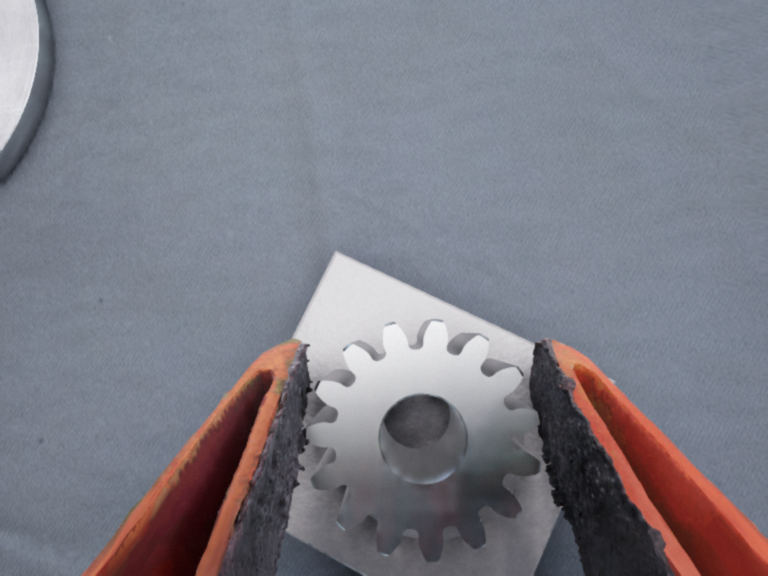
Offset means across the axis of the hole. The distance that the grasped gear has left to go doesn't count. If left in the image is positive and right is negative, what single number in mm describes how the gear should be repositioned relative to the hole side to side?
-3.0 mm

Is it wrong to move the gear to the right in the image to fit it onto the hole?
No

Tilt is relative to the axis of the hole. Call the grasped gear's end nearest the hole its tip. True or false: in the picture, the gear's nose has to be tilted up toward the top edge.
False

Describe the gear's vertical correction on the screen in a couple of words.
Move it down

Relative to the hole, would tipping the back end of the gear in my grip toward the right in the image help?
No

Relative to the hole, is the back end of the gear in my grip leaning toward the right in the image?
Yes
